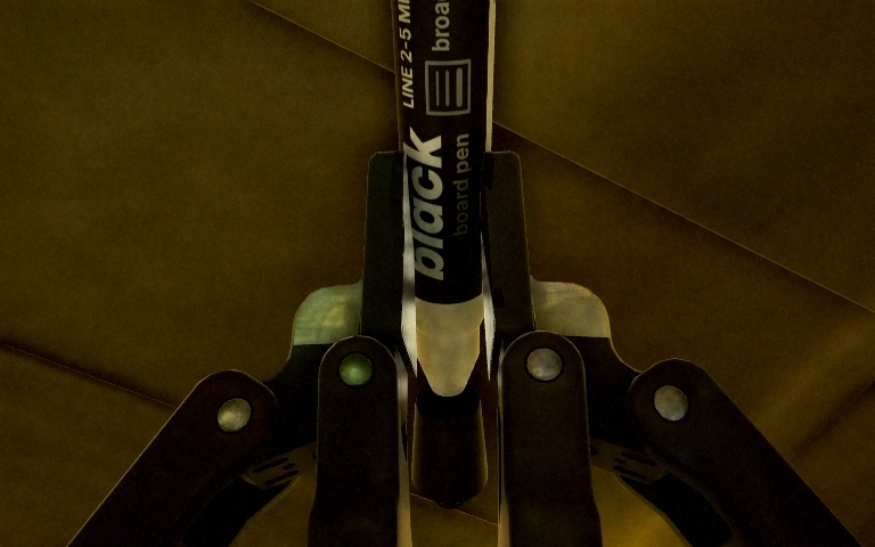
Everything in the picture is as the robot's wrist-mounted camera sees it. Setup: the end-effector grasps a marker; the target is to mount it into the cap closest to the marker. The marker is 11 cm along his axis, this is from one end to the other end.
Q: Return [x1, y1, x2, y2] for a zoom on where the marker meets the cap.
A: [280, 190, 600, 510]
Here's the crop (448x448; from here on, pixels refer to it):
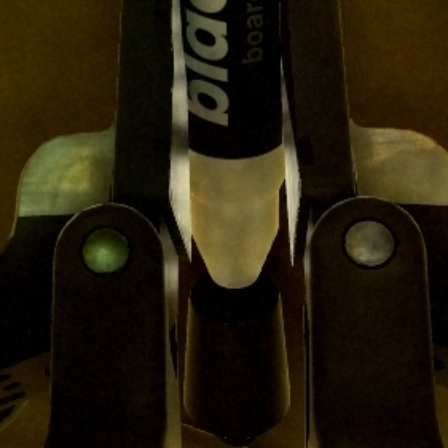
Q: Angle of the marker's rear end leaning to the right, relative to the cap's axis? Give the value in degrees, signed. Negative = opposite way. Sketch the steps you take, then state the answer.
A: Leading end at (234, 272)
30 mm back along its center line: (232, 120)
If it were straight, that would be at (231, 117)
The difference has a component of 1.6 px to the right
At about 6.54 px/mm, that's 1.6 / 6.54 = 0.2 mm
Its rear end leans asin(0.2 / 30) = 0° that way
=> 0
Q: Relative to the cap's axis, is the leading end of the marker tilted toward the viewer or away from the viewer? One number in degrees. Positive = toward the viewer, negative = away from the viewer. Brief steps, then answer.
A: Leading end at (234, 272)
30 mm back along its center line: (232, 120)
If it were straight, that would be at (231, 117)
The difference has a component of 2.5 px toward the viewer
At about 3.26 px/mm, that's 2.5 / 3.26 = 0.8 mm
Its rear end leans asin(0.8 / 30) = 2° that way, so its leading end points away from the viewer
=> -2
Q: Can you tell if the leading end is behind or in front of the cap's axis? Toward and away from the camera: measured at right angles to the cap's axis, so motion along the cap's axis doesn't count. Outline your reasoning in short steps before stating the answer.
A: Leading end at (234, 272), cap at (234, 296)
Gap along the axis ≈ 3.1 mm
Pushed straight in, it lands at (235, 287)
Its miss has a component of 9.1 px away from the viewer
Scale that way ≈ 3.83 px/mm
Offset = 9.1 / 3.83 = 2.4 mm
=> behind
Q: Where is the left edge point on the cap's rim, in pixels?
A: (190, 297)
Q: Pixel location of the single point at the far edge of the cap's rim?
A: (234, 269)
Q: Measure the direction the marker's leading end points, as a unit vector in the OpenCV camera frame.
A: [0.02, 0.86, 0.52]
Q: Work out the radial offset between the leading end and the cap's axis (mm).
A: 2.4 mm
